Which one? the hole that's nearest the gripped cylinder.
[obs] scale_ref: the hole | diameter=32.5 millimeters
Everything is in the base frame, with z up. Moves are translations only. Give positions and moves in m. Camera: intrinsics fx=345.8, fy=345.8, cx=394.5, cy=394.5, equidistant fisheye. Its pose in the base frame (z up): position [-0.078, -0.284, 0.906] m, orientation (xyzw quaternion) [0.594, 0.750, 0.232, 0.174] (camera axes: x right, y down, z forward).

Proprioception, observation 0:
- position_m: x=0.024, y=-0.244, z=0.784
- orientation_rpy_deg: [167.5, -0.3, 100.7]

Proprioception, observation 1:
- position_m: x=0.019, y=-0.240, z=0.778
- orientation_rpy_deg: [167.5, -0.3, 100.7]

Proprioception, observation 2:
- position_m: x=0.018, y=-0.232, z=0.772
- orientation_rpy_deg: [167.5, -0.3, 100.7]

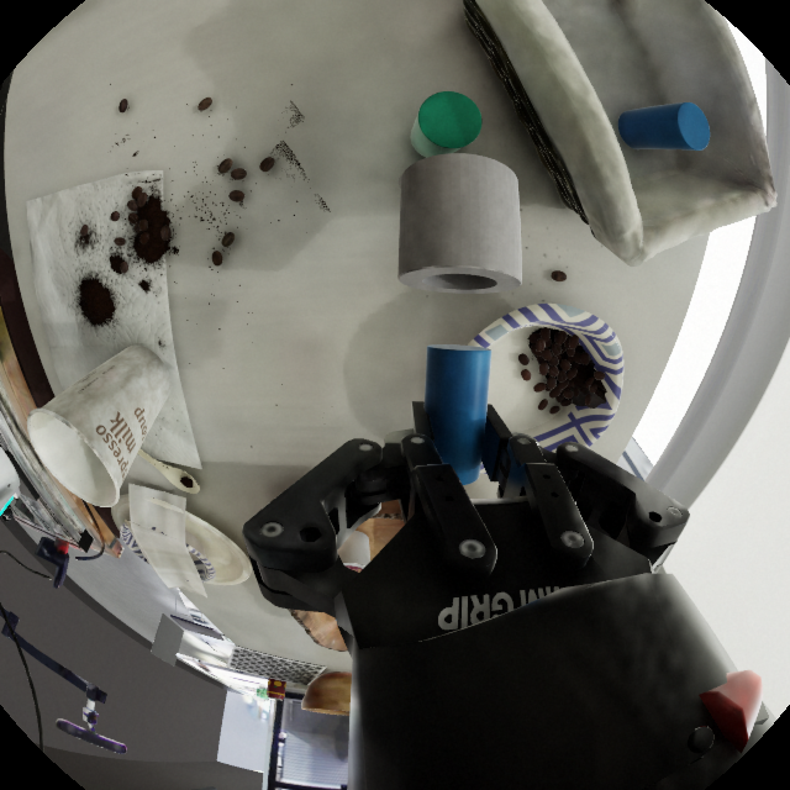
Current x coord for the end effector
0.018 m
